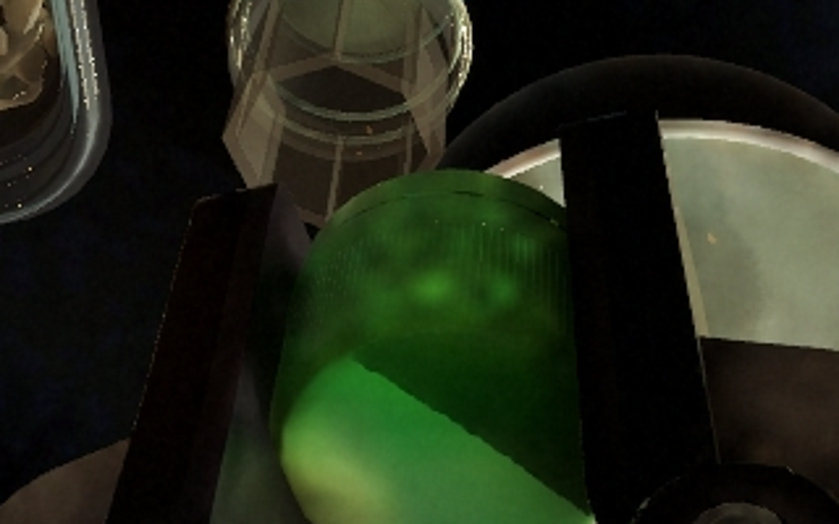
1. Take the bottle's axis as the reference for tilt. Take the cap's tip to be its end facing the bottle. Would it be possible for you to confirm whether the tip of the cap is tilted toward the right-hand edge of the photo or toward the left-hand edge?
It is tilted toward the right-hand edge.
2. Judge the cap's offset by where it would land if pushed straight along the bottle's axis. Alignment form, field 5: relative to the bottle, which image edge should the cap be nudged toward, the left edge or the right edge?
Left edge
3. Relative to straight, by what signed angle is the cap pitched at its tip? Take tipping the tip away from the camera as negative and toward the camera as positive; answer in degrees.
-5°
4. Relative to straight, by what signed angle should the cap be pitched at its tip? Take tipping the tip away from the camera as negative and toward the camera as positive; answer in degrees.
+5°
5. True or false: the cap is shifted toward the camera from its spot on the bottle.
True
